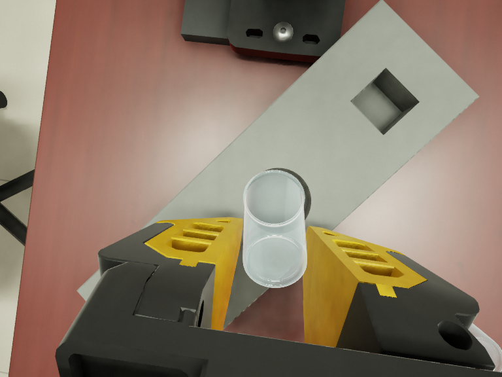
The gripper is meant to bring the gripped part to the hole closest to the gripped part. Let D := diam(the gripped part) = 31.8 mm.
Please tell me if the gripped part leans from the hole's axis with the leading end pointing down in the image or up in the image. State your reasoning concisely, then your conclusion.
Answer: Leading end at [273, 198]
50 mm back along its center line: [274, 254]
If it were straight, that would be at [272, 203]
The difference has a component of 52.6 px down in the image
At about 2.69 px/mm, that's 52.6 / 2.69 = 19.6 mm
Its rear end leans asin(19.6 / 50) = 23° that way, so its leading end points up in the image
So: up

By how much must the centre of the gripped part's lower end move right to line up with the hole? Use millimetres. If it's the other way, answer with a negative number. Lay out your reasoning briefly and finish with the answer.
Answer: Leading end at [273, 198], hole at [277, 200]
Gap along the axis ≈ 6.9 mm
Pushed straight in, it lands at [273, 198]
Its miss has a component of 4.0 px left
Scale that way ≈ 1.86 px/mm
Offset = 4.0 / 1.86 = 2.2 mm
So: 2.2

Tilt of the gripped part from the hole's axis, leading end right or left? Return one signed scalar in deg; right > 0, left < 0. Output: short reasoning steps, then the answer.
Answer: Leading end at [273, 198]
50 mm back along its center line: [274, 254]
If it were straight, that would be at [272, 203]
The difference has a component of 2.0 px right
At about 2.69 px/mm, that's 2.0 / 2.69 = 0.7 mm
Its rear end leans asin(0.7 / 50) = 1° that way, so its leading end points left
So: -1

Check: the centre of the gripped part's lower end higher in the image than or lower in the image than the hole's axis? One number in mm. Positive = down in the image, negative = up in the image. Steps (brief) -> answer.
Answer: Leading end at [273, 198], hole at [277, 200]
Gap along the axis ≈ 6.9 mm
Pushed straight in, it lands at [273, 198]
Its miss has a component of 2.7 px up in the image
Scale that way ≈ 1.86 px/mm
Offset = 2.7 / 1.86 = 1.5 mm
So: -1.5
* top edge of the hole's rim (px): [277, 167]
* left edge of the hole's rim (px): [245, 200]
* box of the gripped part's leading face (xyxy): [243, 169, 304, 225]
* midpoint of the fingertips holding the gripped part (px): [274, 237]
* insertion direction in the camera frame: [0.08, 0.00, 1.00]
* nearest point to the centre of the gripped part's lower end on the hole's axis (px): [278, 201]
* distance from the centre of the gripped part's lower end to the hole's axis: 2.6 mm
